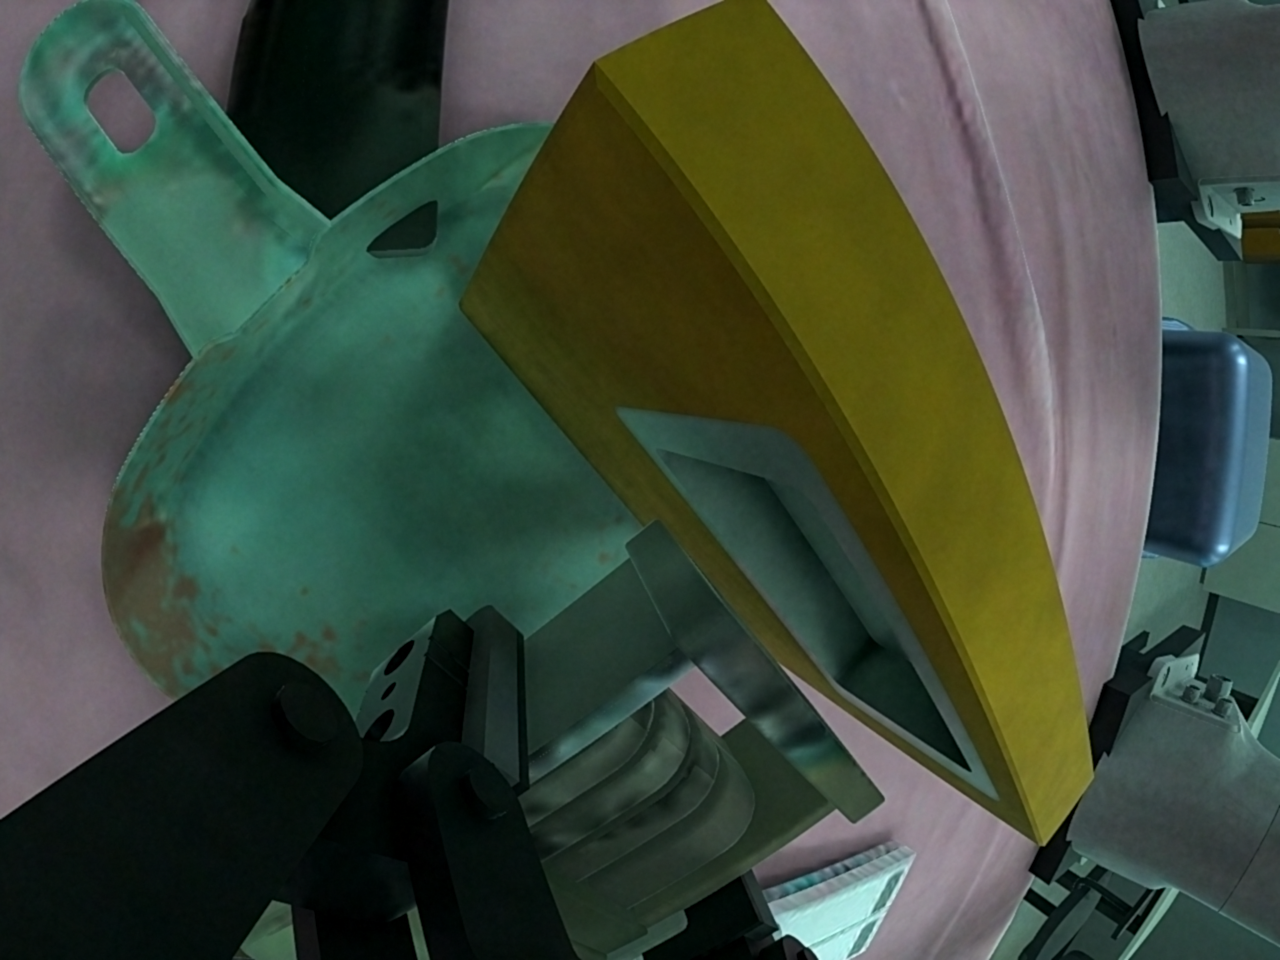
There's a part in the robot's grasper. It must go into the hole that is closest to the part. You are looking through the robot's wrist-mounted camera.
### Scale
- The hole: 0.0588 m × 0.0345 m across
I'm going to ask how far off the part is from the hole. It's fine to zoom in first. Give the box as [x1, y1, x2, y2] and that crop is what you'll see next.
[410, 200, 1110, 900]
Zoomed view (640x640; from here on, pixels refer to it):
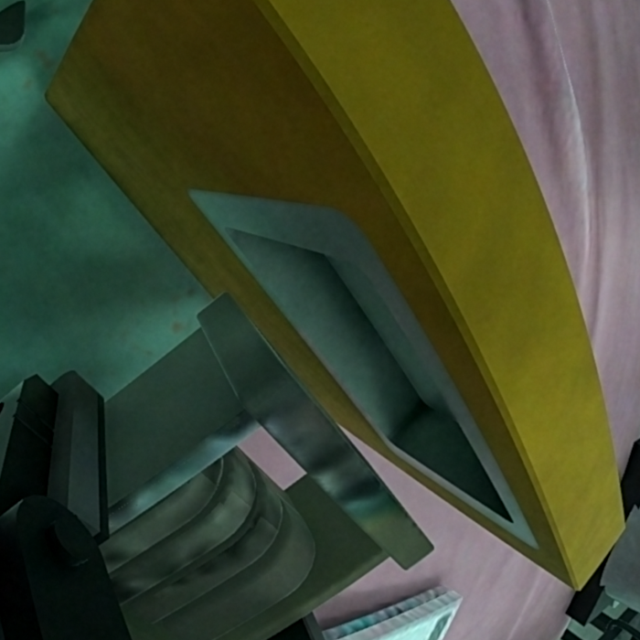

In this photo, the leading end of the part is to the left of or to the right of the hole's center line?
Left

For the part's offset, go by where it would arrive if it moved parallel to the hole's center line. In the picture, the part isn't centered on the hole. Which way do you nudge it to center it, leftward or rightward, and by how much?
Rightward, 0.6 mm

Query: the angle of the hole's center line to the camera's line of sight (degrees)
78°

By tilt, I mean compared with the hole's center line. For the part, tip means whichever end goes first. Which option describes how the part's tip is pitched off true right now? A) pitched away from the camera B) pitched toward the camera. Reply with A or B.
B

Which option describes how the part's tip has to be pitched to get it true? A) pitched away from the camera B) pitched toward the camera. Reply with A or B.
A

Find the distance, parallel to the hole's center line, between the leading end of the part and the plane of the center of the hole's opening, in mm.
7.1 mm

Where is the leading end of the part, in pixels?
(339, 428)

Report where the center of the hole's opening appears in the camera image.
(382, 387)

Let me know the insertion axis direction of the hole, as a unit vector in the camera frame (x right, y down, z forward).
[0.72, -0.67, 0.17]

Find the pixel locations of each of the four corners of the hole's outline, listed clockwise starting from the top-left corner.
(220, 225), (360, 264), (516, 526), (390, 443)

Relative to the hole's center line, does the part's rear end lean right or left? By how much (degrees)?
Left, 8°

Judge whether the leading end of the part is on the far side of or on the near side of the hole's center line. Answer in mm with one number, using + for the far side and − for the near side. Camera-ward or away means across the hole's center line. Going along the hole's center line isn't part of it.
14.6

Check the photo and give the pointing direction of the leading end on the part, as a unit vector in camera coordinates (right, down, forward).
[0.78, -0.63, 0.00]

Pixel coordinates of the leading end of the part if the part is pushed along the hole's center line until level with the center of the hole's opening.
(367, 398)

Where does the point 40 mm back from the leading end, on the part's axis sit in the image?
(159, 557)

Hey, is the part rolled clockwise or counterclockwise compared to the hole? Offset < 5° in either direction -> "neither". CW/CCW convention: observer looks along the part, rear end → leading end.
neither

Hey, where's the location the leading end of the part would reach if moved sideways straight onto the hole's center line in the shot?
(349, 423)
